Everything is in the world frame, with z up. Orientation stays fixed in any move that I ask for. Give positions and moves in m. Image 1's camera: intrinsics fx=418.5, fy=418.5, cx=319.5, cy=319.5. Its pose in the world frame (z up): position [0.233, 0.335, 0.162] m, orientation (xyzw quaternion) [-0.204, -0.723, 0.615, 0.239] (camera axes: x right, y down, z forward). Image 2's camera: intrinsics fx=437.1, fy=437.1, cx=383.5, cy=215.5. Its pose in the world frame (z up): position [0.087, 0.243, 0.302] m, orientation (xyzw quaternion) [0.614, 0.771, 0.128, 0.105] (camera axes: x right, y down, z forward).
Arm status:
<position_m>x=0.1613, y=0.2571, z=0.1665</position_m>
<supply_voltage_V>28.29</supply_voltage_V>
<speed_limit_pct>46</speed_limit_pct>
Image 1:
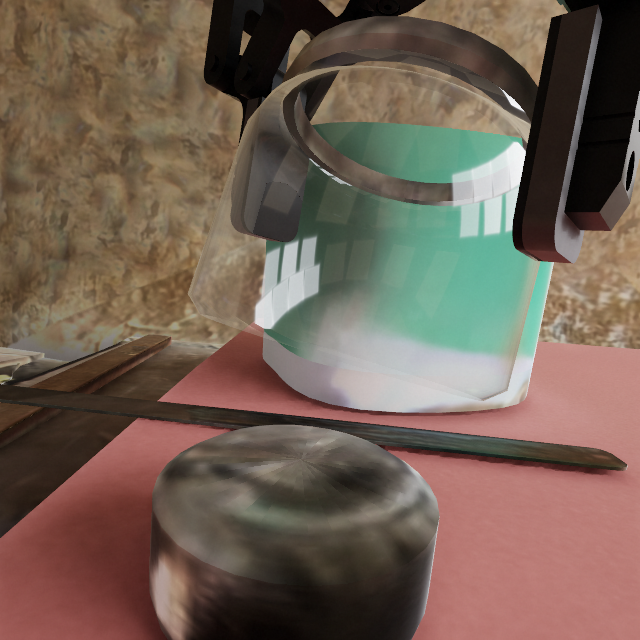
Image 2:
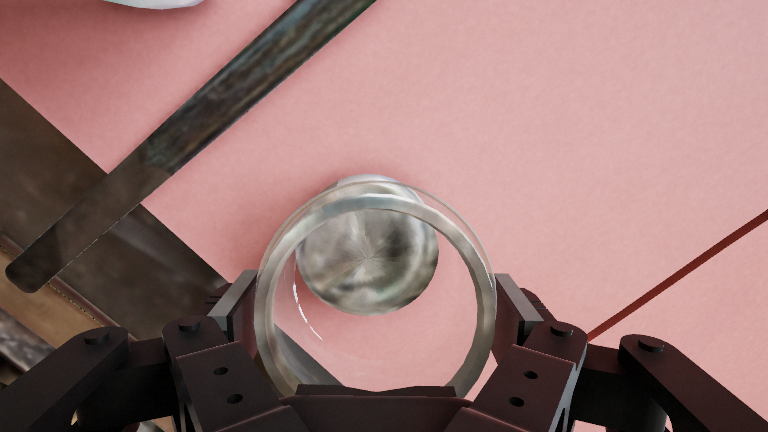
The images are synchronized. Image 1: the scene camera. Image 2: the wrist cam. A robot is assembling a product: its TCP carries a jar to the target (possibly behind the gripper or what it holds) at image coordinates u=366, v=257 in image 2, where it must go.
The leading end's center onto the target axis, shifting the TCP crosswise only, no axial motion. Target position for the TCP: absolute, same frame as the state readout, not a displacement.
x=0.1659, y=0.2520, z=0.1665
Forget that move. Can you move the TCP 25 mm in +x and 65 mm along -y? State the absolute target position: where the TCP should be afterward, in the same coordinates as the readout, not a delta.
x=0.1863, y=0.1921, z=0.1665
